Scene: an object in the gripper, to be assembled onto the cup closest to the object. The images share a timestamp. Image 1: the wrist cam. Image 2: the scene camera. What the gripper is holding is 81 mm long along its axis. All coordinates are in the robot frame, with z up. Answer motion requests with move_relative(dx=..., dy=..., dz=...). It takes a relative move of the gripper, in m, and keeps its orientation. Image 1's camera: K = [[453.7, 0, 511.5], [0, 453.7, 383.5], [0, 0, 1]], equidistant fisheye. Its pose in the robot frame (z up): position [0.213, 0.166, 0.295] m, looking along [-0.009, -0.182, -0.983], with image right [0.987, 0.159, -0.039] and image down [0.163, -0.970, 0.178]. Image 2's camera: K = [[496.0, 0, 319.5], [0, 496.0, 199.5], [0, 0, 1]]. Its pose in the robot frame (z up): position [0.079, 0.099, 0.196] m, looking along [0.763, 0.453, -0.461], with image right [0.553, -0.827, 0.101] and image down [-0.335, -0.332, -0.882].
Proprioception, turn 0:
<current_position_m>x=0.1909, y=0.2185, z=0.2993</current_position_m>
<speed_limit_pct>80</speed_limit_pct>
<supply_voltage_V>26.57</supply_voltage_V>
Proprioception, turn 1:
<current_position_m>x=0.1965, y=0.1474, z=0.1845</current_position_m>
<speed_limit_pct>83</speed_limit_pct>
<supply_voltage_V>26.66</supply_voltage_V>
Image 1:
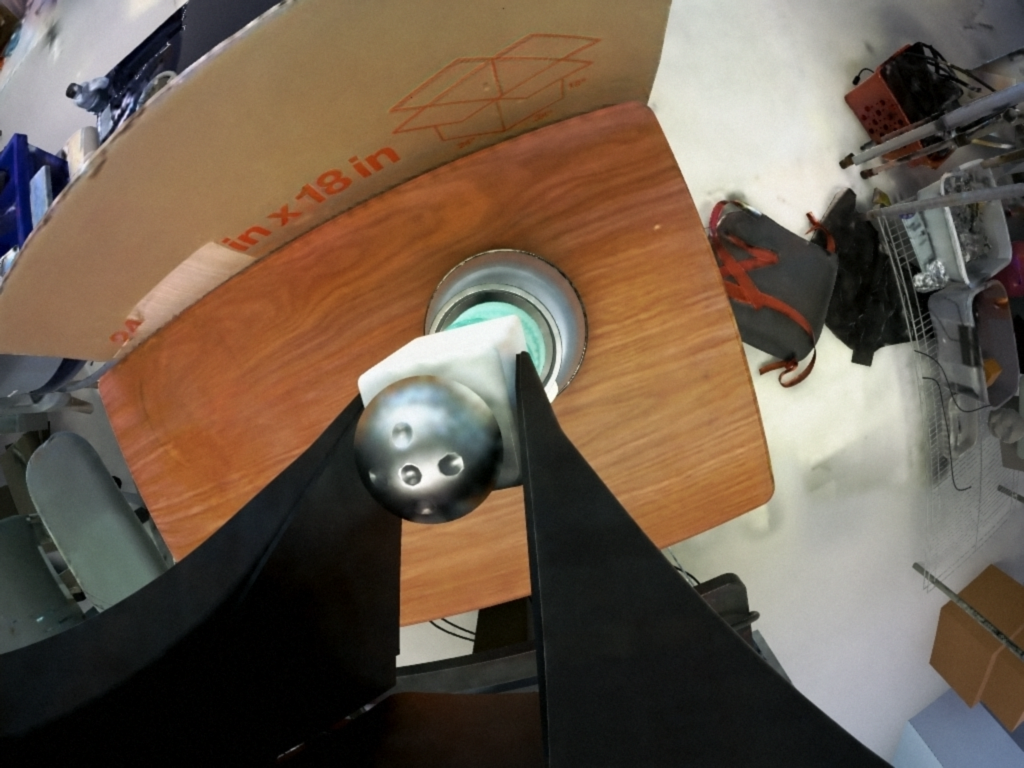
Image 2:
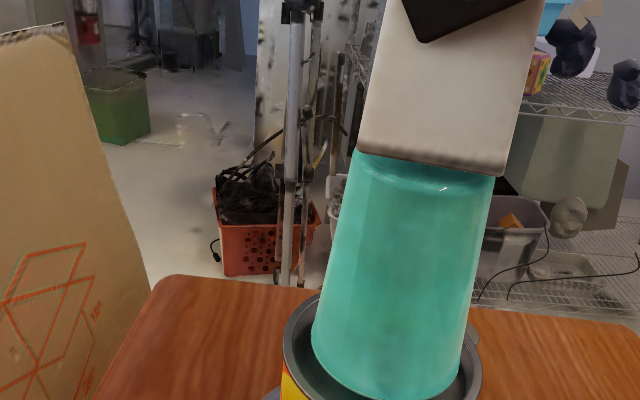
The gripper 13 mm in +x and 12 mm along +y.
move_relative(dx=0.0130, dy=0.0120, dz=0.0000)
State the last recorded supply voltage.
26.66 V
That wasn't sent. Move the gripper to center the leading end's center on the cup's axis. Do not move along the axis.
move_relative(dx=-0.0004, dy=0.0001, dz=0.0000)
